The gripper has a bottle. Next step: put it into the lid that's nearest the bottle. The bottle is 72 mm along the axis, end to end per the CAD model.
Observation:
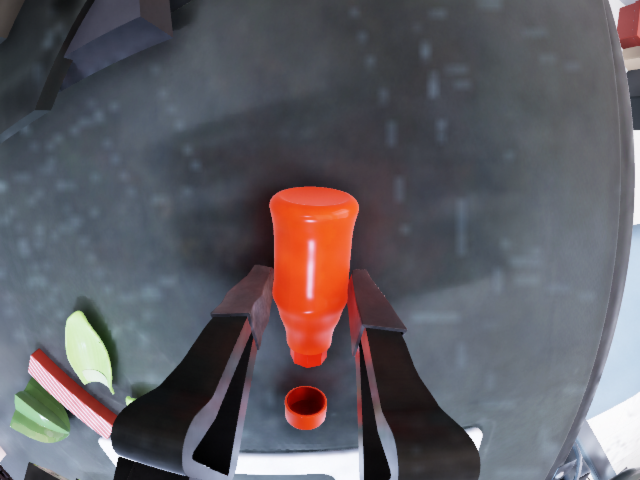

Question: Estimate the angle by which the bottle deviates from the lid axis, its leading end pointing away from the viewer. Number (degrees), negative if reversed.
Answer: 0
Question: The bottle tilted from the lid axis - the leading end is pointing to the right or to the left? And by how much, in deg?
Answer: 0°
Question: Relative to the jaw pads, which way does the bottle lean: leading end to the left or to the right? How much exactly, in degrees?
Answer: Left, 1°
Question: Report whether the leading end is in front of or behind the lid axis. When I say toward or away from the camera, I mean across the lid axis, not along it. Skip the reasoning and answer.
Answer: Behind
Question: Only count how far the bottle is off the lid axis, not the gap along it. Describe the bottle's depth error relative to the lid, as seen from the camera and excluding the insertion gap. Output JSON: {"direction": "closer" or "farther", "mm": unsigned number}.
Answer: {"direction": "farther", "mm": 4.9}
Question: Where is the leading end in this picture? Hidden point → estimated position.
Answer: [308, 355]
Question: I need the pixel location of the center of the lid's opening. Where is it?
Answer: [305, 400]
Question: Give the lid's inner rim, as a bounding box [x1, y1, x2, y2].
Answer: [288, 387, 323, 414]
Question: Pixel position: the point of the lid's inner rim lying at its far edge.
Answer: [306, 387]
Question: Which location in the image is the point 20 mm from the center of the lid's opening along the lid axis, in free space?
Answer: [307, 372]
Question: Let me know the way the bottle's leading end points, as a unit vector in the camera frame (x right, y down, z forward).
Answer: [-0.05, 0.92, 0.39]
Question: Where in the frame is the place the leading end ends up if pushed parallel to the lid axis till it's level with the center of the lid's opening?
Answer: [306, 393]
